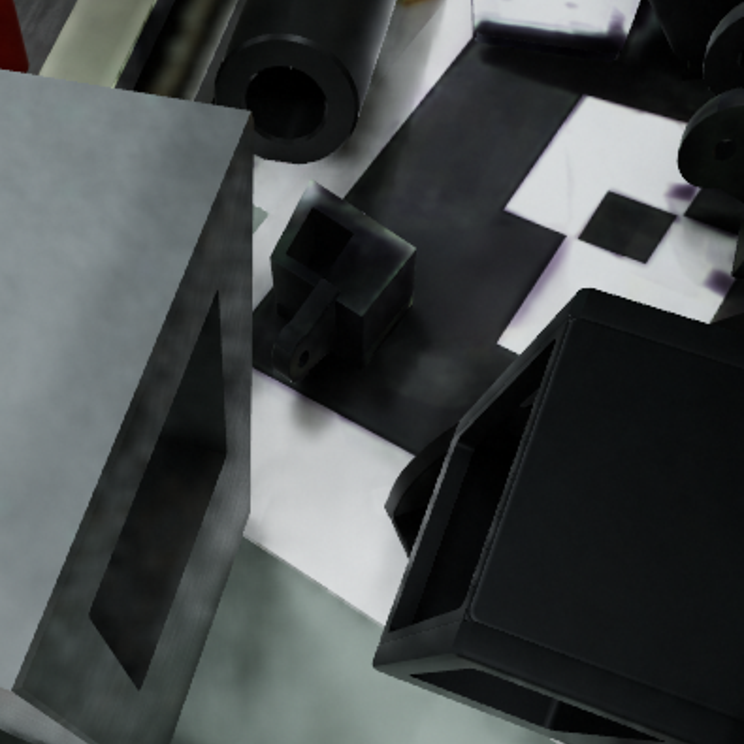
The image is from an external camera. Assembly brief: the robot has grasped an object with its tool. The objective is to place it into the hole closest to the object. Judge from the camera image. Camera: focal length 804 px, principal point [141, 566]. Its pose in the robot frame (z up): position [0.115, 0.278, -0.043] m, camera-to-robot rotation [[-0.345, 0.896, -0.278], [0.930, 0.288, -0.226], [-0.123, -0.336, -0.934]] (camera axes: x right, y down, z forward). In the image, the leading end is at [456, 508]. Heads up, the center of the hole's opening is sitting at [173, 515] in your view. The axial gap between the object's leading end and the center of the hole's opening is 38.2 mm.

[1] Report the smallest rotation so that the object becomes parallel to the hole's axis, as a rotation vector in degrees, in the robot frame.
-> [6, 0, 2]
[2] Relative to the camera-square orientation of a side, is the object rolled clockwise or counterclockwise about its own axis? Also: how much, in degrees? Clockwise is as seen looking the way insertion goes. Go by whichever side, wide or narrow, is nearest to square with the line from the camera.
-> Clockwise, 18.1 deg
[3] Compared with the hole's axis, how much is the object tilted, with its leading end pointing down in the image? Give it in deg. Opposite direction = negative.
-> -4.5
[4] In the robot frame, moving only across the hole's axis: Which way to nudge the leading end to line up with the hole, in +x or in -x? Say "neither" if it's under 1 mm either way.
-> +x
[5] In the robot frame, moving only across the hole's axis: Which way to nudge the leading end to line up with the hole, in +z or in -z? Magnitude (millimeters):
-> -z, 7 mm
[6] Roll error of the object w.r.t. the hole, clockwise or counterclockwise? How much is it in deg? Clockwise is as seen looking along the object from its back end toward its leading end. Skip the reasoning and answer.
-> Counterclockwise, 9.0 deg
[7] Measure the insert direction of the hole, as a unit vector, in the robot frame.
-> [0.00, -1.00, 0.00]
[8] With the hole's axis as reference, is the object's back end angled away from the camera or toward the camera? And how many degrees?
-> Away, 4.8 deg
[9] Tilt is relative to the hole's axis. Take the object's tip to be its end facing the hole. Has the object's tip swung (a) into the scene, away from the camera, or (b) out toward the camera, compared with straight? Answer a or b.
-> b
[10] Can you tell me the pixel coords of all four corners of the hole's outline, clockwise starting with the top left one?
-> [218, 286], [227, 454], [139, 692], [87, 615]
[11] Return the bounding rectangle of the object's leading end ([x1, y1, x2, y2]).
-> [368, 280, 583, 668]
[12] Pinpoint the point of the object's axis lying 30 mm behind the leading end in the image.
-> [679, 588]
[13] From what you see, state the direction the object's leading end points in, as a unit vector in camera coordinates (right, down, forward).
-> [-0.92, -0.36, 0.13]
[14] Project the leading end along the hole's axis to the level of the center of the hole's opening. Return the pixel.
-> [192, 438]
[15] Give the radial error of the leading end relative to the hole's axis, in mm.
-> 12 mm
